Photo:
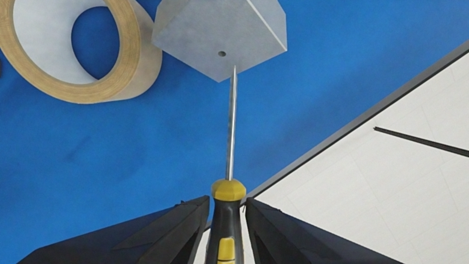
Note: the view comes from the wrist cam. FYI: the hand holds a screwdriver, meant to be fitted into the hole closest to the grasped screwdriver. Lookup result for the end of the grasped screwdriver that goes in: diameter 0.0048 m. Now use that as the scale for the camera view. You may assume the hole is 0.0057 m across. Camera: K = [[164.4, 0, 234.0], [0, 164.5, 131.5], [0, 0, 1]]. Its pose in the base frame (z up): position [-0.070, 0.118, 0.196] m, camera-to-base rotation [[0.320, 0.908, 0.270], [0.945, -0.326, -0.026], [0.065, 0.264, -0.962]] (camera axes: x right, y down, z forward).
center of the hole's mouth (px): [222, 53]
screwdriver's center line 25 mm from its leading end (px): [232, 103]
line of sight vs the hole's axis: 51°
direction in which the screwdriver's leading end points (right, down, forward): [0.06, -1.00, 0.03]
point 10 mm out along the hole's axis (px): [221, 66]
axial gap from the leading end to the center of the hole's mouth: 10 mm
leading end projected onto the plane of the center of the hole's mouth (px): [235, 52]
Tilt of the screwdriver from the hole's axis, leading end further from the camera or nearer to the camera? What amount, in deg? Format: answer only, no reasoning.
12° nearer
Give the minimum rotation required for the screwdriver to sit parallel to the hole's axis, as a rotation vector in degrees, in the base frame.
[-5, -11, 0]
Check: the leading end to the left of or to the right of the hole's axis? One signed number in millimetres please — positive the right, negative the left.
+9
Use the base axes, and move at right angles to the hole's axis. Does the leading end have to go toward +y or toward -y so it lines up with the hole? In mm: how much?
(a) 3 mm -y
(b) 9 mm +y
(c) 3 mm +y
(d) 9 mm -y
d
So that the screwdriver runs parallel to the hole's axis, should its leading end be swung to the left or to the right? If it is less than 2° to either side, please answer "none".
none
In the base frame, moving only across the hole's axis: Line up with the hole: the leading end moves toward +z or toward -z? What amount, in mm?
2 mm -z
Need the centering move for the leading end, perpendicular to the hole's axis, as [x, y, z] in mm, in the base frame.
[-2.3, -8.7, -2.4]
